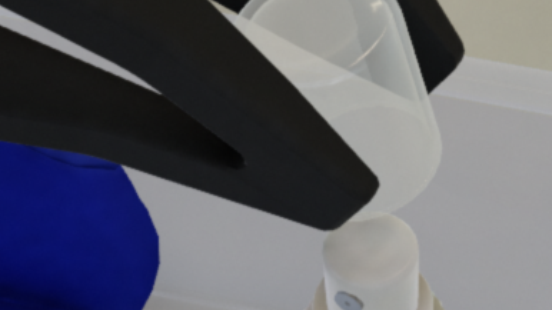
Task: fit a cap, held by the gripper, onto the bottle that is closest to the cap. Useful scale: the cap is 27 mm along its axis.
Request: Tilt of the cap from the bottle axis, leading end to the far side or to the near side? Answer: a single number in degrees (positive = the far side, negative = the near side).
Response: -2

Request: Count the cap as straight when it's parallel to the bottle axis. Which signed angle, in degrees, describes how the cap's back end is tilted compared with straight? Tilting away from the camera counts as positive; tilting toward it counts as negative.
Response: +2°

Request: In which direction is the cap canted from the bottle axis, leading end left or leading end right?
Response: right

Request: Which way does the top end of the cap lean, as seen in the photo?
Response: Left

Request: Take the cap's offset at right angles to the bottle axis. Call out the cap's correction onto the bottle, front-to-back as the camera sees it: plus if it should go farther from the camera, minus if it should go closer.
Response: -5 mm
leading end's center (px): (365, 161)
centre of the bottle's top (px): (370, 245)
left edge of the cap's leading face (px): (288, 175)
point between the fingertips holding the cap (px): (403, 142)
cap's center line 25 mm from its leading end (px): (315, 30)
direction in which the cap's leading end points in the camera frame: [0.18, 0.64, 0.74]
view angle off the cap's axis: 43 deg
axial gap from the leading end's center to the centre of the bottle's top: 12 mm
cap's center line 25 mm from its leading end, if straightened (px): (359, 29)
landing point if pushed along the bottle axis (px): (368, 216)
